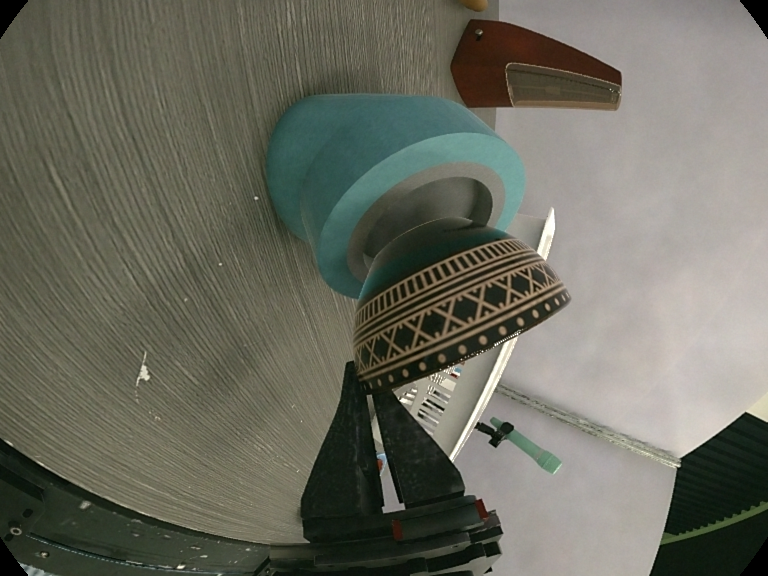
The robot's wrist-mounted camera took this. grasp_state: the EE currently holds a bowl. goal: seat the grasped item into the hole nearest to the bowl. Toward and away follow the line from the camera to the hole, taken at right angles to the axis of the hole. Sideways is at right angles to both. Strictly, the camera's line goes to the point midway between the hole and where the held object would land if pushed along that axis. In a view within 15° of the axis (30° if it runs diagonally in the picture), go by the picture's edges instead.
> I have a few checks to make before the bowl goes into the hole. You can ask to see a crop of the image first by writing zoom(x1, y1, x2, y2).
zoom(280, 60, 600, 380)
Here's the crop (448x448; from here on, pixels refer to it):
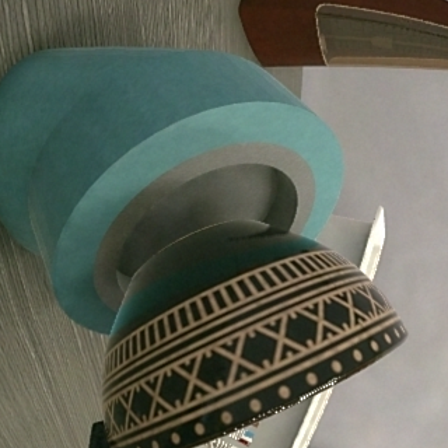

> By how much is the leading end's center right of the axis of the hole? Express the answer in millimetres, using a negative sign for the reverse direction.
-8.0

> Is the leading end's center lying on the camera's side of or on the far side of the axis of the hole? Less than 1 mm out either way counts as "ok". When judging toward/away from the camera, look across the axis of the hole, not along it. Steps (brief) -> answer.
Leading end at (196, 256), hole at (212, 244)
Gap along the axis ≈ 8.2 mm
Pushed straight in, it lands at (187, 241)
Its miss has a component of 15.4 px towards the camera
Scale that way ≈ 1.38 px/mm
Offset = 15.4 / 1.38 = 11.2 mm
Answer: camera's side

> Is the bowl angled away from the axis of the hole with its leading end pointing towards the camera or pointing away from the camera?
towards

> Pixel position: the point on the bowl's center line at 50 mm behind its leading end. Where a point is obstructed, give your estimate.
(252, 378)

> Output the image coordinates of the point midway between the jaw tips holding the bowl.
(122, 443)

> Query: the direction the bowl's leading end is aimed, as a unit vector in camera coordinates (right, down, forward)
[-0.38, -0.90, 0.23]

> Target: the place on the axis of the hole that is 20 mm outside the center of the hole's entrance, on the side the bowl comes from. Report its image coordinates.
(235, 281)

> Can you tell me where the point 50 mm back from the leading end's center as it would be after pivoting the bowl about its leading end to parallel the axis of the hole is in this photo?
(261, 369)
